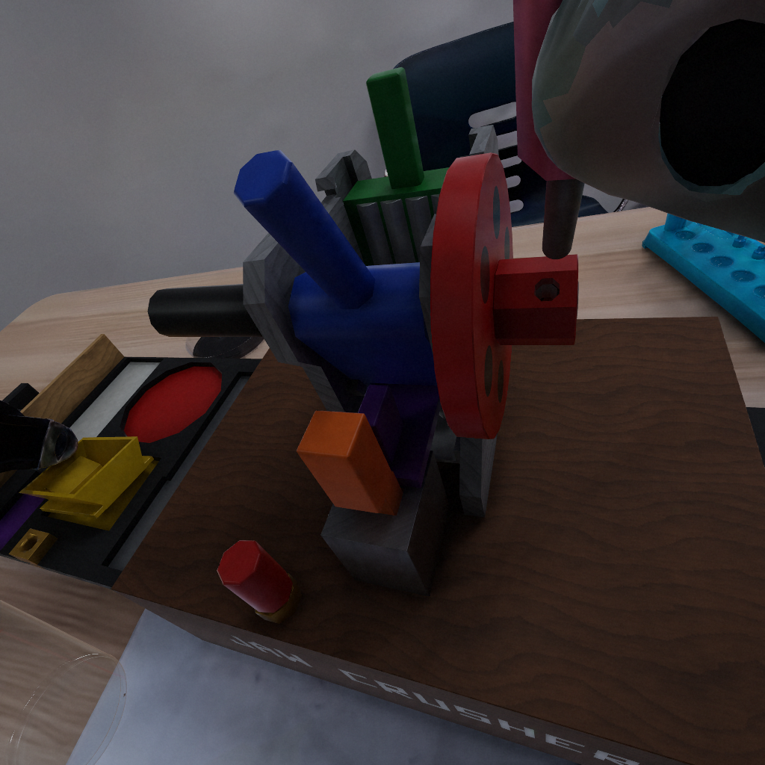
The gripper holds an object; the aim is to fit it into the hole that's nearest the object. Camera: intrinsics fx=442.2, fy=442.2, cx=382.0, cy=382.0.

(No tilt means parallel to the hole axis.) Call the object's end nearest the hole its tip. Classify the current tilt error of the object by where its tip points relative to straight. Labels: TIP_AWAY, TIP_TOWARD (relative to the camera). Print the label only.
TIP_TOWARD

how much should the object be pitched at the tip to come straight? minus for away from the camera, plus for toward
-4°

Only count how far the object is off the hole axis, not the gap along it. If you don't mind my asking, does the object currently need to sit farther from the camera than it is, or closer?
farther

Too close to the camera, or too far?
Too close.

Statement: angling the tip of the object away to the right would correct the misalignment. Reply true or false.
true

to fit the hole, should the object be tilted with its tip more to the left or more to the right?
right

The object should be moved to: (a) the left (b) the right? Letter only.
a
